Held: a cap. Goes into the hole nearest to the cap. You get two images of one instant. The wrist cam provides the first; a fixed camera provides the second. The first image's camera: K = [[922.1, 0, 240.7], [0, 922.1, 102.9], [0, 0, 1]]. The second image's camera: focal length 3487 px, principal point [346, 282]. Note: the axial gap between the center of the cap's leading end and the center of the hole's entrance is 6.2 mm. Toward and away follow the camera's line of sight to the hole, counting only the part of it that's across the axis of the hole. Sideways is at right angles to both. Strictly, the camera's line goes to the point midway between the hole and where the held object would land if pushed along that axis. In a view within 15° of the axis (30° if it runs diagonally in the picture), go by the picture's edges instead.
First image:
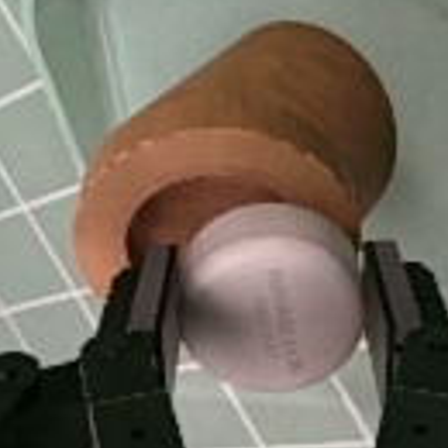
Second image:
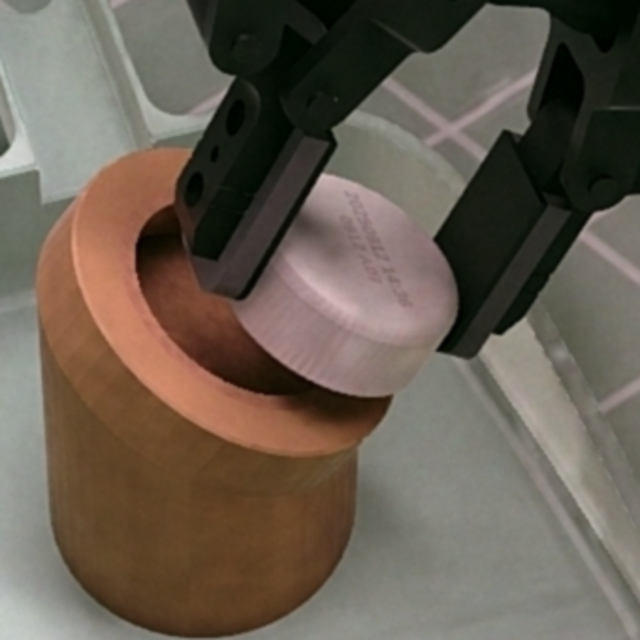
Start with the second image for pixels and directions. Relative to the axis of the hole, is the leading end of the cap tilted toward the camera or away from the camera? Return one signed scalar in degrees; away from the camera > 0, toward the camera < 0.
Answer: -6
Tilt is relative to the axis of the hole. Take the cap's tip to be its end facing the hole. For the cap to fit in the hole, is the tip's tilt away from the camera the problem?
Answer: No
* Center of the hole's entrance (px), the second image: [239, 296]
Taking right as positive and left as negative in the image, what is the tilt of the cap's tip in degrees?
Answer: 5°
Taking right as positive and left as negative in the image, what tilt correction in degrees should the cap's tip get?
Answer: -5°
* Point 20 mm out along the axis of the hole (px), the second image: [297, 230]
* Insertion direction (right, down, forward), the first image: [0.00, -0.55, 0.84]
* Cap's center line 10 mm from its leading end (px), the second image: [346, 273]
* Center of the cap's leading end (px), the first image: [270, 279]
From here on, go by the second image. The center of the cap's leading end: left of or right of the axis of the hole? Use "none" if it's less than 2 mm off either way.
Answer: Right
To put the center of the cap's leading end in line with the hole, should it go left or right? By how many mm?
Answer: Left, 12.4 mm
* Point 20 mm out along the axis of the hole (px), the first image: [214, 311]
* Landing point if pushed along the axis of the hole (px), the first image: [269, 261]
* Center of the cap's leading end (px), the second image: [319, 311]
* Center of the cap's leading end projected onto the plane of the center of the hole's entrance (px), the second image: [301, 331]
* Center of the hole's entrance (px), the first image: [216, 248]
